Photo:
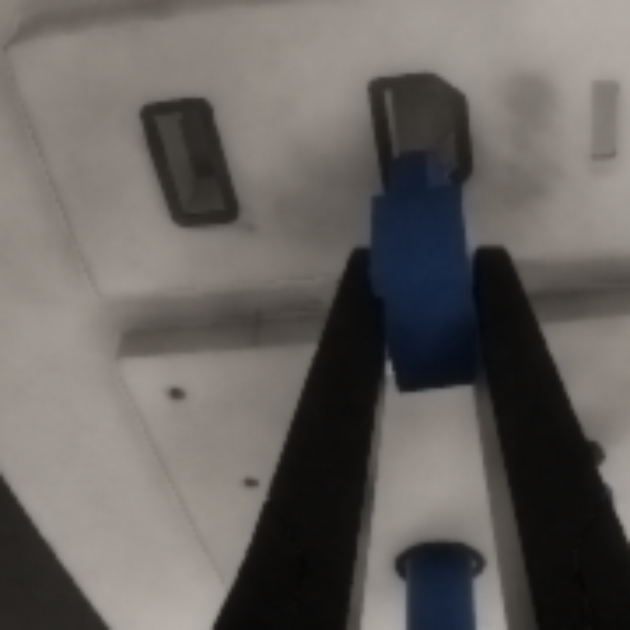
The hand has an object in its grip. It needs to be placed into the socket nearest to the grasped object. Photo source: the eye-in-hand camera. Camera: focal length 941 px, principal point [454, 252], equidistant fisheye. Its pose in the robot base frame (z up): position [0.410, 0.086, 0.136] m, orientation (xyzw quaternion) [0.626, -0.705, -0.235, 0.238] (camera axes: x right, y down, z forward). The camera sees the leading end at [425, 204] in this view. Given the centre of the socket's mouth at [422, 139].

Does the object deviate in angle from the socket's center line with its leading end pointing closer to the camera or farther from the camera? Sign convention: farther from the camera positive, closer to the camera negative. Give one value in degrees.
0

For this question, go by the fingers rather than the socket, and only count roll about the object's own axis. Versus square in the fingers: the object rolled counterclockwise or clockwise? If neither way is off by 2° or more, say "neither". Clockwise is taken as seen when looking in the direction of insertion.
counterclockwise

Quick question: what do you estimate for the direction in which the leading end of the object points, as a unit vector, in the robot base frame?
[0.00, 0.01, -1.00]

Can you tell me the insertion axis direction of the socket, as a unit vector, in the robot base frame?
[0.00, 0.00, -1.00]

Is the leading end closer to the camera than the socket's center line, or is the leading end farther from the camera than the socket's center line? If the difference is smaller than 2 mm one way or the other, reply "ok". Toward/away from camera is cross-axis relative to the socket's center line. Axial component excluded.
farther

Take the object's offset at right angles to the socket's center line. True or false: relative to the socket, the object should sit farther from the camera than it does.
False

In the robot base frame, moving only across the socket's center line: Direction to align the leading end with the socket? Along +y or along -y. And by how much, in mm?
0.5 mm -y

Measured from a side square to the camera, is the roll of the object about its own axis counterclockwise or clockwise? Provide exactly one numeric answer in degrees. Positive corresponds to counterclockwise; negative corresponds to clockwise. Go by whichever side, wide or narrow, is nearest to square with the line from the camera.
6

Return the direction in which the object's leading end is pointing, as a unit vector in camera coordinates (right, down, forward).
[-0.05, -0.63, 0.78]

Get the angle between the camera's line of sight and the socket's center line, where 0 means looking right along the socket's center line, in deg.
32

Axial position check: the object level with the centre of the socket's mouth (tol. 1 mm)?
no

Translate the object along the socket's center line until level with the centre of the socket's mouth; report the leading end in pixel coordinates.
[424, 171]

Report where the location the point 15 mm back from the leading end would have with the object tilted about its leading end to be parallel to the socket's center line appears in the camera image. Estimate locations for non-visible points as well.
[427, 269]

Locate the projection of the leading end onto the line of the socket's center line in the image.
[423, 171]
